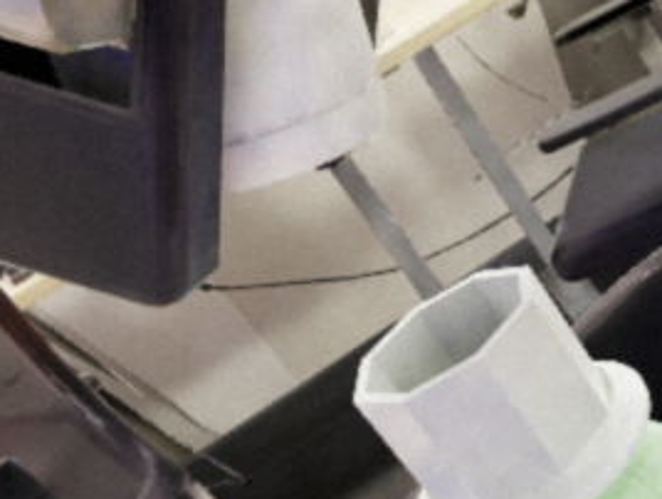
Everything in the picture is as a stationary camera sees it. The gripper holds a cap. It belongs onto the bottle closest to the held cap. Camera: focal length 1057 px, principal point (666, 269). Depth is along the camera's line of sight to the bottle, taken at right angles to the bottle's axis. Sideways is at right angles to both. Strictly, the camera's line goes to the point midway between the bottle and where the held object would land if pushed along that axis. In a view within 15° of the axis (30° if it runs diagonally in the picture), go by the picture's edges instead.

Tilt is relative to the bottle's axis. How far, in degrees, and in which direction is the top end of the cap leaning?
17° to the right

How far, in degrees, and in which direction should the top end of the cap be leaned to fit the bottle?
17° to the left

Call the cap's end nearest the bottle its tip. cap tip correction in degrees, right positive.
17

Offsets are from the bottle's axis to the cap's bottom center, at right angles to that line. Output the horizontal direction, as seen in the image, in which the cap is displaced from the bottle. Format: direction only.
left

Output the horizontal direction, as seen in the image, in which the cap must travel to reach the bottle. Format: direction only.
right

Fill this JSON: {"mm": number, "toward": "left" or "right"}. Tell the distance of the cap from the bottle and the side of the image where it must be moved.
{"mm": 4.9, "toward": "right"}
